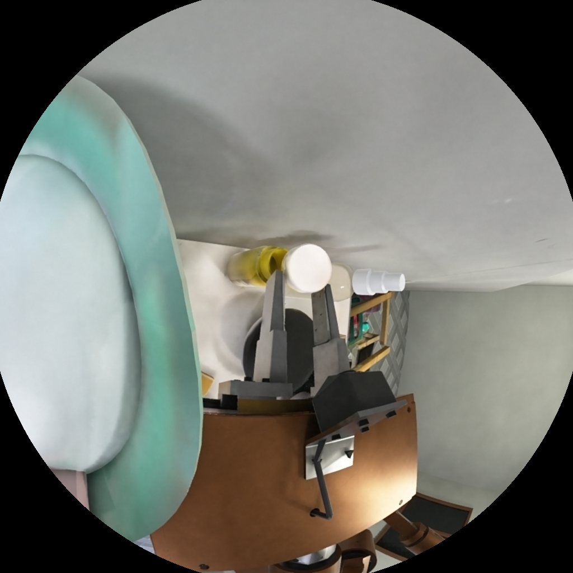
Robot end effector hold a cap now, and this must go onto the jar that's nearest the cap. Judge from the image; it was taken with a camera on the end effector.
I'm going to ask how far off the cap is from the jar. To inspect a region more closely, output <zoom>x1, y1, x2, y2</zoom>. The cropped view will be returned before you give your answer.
<zoom>240, 220, 340, 320</zoom>
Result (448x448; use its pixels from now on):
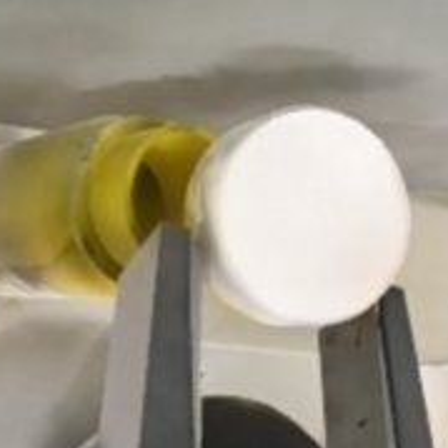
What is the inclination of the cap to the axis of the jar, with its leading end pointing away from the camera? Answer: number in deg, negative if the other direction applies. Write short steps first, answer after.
If it were straight, the cap would be seen about 43° from end-on
It's seen about 24° from end-on
Its tail end leans 43 - 24 = 19° nearer to the camera, so its leading end points further from the camera
Final answer: 19
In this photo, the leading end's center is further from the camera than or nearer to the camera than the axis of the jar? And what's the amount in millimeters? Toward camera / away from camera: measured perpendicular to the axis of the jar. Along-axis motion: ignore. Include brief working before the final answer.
Leading end at (279, 221), jar at (187, 199)
Gap along the axis ≈ 22.3 mm
Pushed straight on, it lands at (191, 227)
Its miss has a component of 0.7 px further from the camera
Scale that way ≈ 4.67 px/mm
Offset = 0.7 / 4.67 = 0.1 mm
Final answer: further, 0.1 mm
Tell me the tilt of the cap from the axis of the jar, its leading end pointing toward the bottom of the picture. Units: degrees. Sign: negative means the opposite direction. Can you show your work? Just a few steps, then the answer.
Leading end at (279, 221)
10 mm back along its center line: (308, 216)
If it were straight, that would be at (326, 218)
The difference has a component of 3.9 px toward the top of the picture
At about 6.99 px/mm, that's 3.9 / 6.99 = 0.6 mm
Its tail end leans asin(0.6 / 10) = 3° that way, so its leading end points toward the bottom of the picture
Final answer: 3
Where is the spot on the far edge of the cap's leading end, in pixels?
(369, 211)
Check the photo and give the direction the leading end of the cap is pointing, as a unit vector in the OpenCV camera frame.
[-0.33, 0.00, 0.94]
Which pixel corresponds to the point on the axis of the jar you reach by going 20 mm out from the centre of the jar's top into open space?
(265, 190)
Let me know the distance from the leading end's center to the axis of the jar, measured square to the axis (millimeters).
4.9 mm
